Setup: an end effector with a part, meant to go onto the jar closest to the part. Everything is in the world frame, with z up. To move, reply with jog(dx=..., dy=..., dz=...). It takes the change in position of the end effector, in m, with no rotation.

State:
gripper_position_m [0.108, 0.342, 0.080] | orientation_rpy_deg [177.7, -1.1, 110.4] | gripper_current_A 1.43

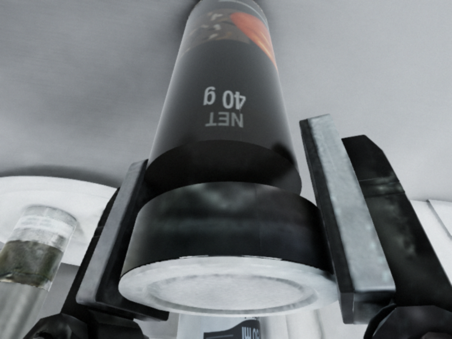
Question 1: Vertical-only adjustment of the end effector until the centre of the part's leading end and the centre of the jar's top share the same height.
jog(dx=0.000, dy=0.000, dz=-0.012)
